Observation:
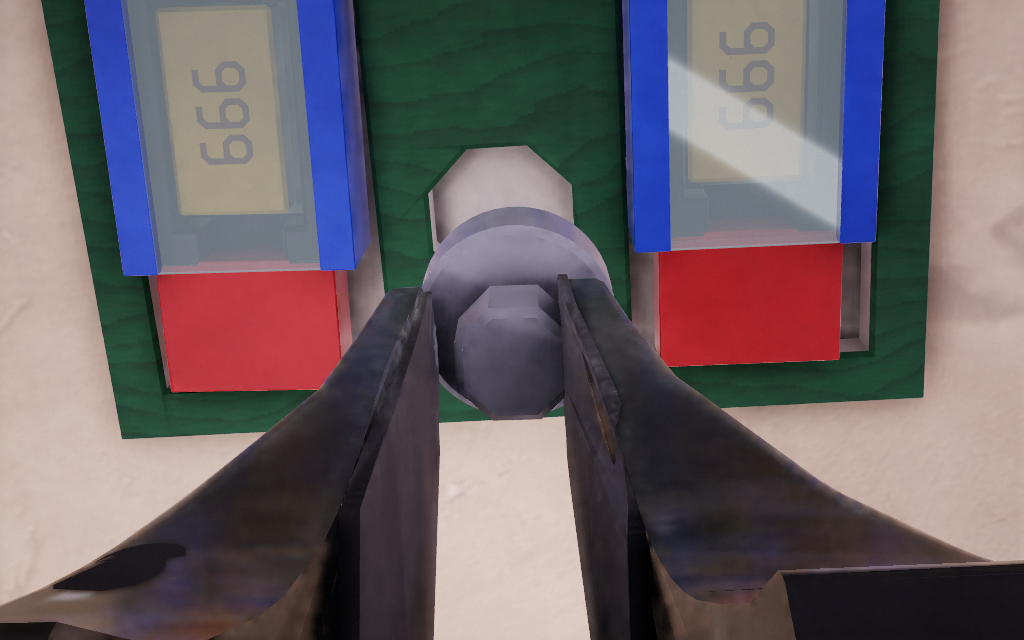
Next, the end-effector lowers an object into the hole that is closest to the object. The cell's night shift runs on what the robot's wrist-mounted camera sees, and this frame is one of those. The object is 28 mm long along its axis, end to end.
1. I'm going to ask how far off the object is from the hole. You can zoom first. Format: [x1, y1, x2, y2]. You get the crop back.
[250, 0, 750, 500]
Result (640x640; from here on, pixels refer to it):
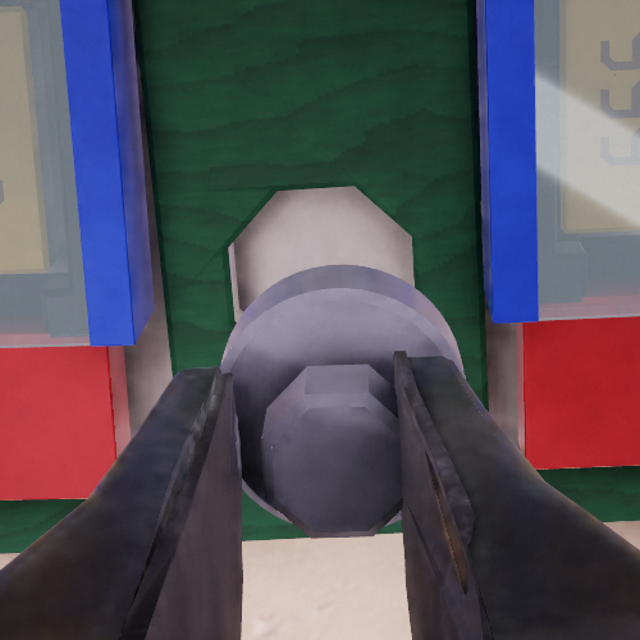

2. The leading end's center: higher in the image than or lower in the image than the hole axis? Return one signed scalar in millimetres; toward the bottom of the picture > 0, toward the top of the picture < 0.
-8

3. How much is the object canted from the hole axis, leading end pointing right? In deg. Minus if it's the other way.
-1

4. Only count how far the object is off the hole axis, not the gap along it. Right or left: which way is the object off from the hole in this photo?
It's off to the right.

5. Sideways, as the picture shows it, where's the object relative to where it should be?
Too far right

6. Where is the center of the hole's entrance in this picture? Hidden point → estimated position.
(321, 280)

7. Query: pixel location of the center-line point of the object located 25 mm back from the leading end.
(339, 459)

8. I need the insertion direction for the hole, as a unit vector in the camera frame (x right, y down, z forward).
[0.03, -0.31, 0.95]

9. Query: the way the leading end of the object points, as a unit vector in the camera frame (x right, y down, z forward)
[0.01, -0.31, 0.95]

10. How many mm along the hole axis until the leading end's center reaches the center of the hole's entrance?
Unclear when looking along the axis: roughly 61 to 86 mm. A look from the side would help.

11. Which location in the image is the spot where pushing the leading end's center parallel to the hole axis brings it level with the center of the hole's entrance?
(354, 230)
